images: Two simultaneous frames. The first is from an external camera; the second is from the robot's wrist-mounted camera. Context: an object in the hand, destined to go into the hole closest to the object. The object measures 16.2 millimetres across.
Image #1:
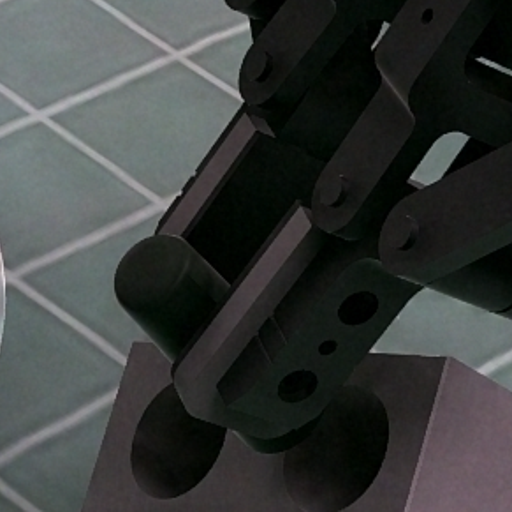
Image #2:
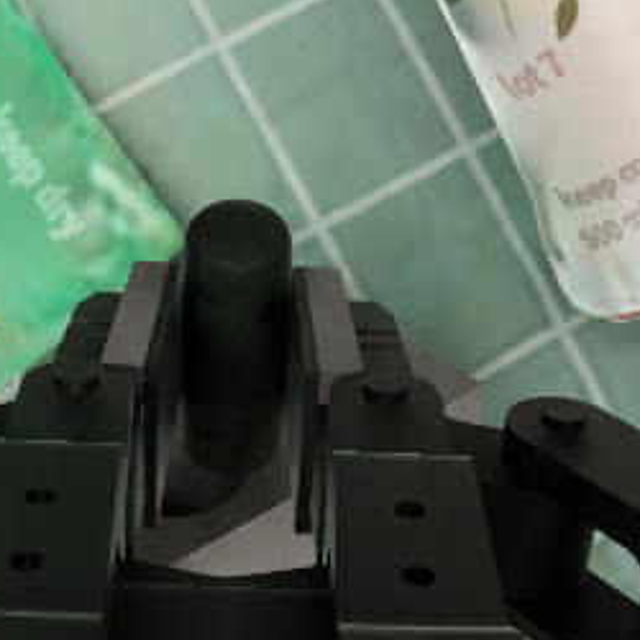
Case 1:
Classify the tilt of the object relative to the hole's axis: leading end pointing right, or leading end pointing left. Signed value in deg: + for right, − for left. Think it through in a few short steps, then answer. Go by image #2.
Leading end at x=232, y=433
30 mm back along its center line: x=235, y=296
If it were straight, that would be at x=231, y=266
The difference has a component of 2.7 px right
At about 7.22 px/mm, that's 2.7 / 7.22 = 0.4 mm
Its rear end leans asin(0.4 / 30) = 1° that way, so its leading end points left
Answer: -1
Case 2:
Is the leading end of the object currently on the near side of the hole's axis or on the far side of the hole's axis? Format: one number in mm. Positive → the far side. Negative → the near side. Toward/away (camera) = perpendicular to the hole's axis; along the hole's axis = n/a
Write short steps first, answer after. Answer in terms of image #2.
Image #2: leading end at x=232, y=433, hole at x=176, y=470
Image #1: leading end at x=282, y=410, hole at x=335, y=449
Let g be the gap along the axis, d the offset away from image #2's camera, and s the offset to the right in image #2
s ≈ 8.8 mm
In image #2 it looks 5.4 mm out along the axis: 0.76 g + 0.65 d - 0.02 s = 5.4
In image #1 it looks -1.6 mm across the axis (down is positive): 0.94 d - 0.35 s = -1.6
Solving: g = 6.0 mm, d = 1.6 mm
Answer: 1.6
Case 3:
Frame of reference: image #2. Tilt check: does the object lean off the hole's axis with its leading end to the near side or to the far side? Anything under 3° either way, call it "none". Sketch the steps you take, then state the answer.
Leading end at x=232, y=433
30 mm back along its center line: x=235, y=296
If it were straight, that would be at x=231, y=266
The difference has a component of 25.6 px to the near side
At about 3.66 px/mm, that's 25.6 / 3.66 = 7.0 mm
Its rear end leans asin(7.0 / 30) = 13° that way, so its leading end points to the far side
Answer: Far side
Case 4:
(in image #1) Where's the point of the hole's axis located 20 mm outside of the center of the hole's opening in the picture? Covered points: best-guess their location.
x=254, y=406
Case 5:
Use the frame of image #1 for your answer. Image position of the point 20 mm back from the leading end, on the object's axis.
x=221, y=344
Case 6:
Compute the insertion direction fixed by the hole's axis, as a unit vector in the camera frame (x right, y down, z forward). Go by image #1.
[0.65, 0.40, 0.65]
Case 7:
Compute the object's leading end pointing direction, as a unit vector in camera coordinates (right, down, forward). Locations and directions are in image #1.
[0.48, 0.56, 0.67]
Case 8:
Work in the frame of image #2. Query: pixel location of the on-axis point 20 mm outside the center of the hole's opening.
x=171, y=366
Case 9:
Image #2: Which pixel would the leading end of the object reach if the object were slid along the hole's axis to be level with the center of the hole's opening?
x=232, y=462
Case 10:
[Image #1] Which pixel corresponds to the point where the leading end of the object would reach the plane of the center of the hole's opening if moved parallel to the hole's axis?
x=306, y=422
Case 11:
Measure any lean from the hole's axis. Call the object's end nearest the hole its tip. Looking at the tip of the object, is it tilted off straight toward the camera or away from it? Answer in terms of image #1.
Away
